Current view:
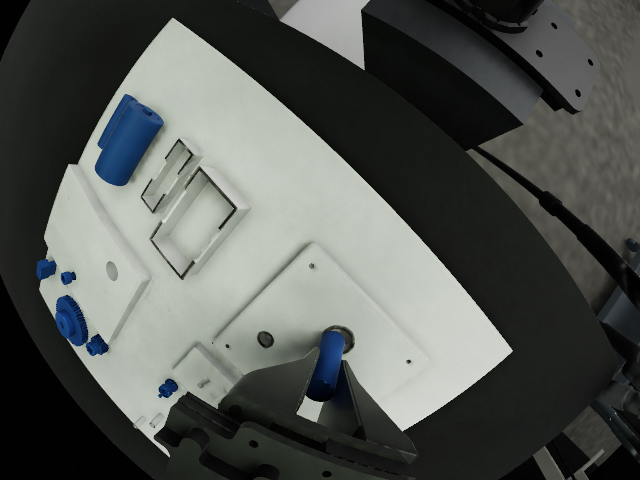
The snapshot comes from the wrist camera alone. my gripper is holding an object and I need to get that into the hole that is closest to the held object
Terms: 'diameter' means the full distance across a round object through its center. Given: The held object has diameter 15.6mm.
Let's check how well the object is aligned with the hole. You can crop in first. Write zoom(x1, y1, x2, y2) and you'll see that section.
zoom(290, 310, 390, 410)
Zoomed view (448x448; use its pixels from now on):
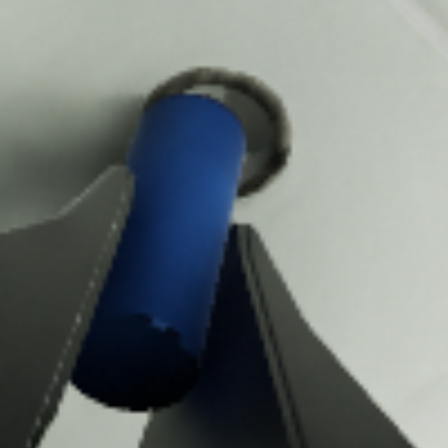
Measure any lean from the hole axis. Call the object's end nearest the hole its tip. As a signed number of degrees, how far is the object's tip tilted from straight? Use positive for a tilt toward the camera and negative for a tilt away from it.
+4°
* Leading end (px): [191, 137]
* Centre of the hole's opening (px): [214, 138]
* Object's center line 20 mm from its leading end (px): [169, 217]
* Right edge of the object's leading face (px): [245, 150]
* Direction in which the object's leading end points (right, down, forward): [0.18, -0.21, 0.96]
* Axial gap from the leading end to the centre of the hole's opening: 1.7 mm
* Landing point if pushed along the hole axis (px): [193, 132]
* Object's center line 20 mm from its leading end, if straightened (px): [172, 210]
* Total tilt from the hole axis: 4°
